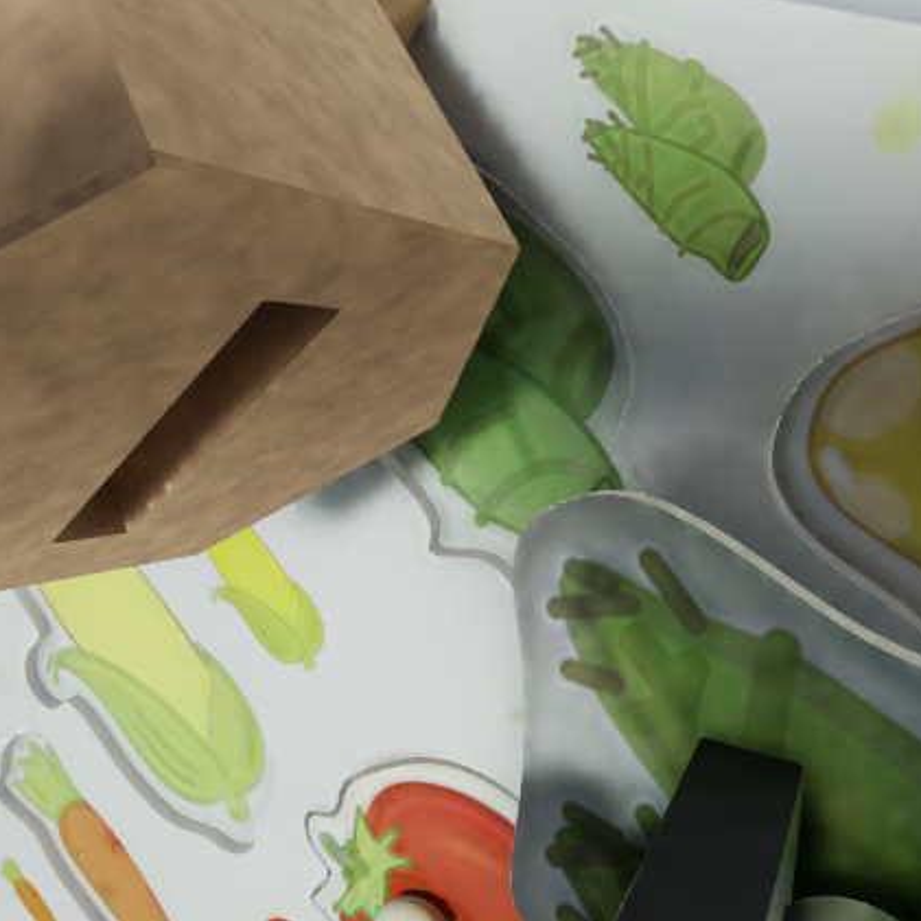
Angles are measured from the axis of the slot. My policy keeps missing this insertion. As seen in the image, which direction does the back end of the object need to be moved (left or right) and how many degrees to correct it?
Left, 3 degrees
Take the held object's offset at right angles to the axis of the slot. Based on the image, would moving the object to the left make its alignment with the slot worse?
No
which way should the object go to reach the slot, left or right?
left
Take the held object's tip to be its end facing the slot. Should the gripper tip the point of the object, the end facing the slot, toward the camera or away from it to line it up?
Away from it
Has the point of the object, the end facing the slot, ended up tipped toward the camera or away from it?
Toward the camera
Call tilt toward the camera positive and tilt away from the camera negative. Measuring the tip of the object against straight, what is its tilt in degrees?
+4°
